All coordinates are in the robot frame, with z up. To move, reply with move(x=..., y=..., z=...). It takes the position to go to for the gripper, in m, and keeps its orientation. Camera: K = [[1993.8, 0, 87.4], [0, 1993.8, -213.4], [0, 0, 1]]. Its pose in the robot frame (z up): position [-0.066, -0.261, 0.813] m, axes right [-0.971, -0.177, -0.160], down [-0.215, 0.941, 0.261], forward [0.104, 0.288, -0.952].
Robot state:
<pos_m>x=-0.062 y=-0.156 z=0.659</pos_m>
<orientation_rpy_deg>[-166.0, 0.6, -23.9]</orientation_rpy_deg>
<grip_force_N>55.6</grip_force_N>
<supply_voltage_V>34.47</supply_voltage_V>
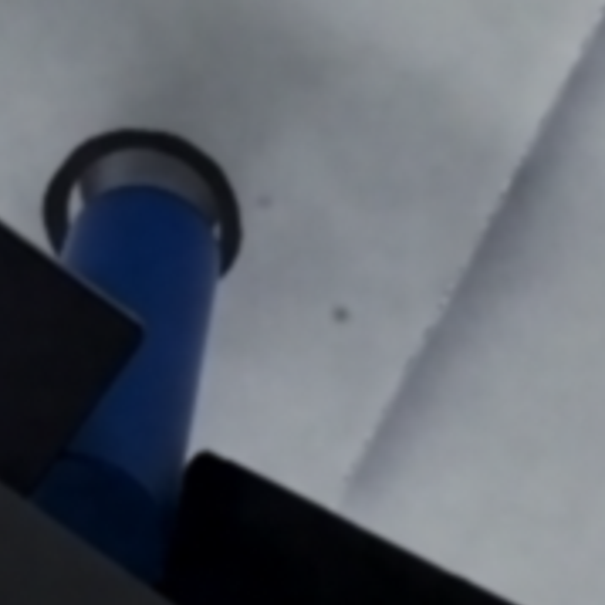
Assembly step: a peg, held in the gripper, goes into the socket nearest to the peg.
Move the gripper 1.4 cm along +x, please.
move(x=-0.048, y=-0.156, z=0.659)
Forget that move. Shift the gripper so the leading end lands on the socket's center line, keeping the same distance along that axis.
move(x=-0.061, y=-0.153, z=0.659)
